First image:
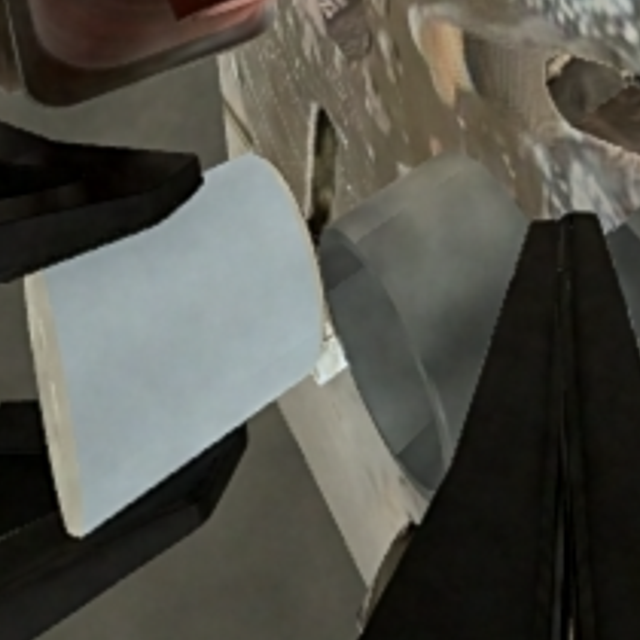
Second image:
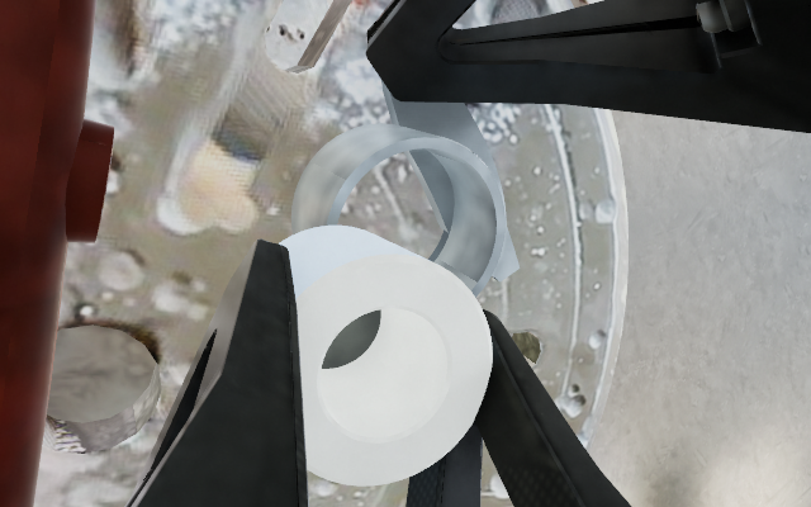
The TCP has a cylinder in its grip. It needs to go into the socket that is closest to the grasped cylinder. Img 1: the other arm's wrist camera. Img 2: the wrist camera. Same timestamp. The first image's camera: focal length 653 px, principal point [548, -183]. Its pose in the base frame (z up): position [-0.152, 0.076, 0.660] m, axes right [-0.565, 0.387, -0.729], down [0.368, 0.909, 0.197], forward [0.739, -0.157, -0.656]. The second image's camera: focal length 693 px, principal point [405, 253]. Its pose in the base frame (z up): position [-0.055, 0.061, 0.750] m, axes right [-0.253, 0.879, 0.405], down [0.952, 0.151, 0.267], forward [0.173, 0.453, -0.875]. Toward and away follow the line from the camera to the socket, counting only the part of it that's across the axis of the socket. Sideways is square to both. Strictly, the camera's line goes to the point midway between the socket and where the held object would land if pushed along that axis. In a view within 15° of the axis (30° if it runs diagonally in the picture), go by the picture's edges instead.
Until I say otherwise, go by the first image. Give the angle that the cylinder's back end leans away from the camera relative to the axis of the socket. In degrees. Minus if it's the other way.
-6
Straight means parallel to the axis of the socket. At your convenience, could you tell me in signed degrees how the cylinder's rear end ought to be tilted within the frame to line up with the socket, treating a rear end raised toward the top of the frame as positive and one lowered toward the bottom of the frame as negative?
-3°
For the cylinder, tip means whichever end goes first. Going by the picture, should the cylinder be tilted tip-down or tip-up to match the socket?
tip-up
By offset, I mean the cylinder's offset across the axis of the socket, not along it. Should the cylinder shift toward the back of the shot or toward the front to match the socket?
Toward the front
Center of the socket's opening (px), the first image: [377, 358]
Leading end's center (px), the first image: [282, 253]
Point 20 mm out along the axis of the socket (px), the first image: [239, 471]
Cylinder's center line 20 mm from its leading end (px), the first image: [147, 330]
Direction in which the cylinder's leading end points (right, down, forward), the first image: [0.71, -0.09, 0.70]
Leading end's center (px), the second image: [329, 317]
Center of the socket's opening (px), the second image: [419, 237]
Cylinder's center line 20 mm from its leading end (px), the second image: [361, 349]
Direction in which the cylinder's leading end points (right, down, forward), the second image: [-0.35, -0.17, 0.92]
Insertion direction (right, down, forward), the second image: [-0.40, -0.27, 0.87]
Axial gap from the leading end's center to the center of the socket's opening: 4.6 mm
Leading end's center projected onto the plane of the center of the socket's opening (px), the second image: [322, 308]
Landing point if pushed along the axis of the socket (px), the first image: [308, 237]
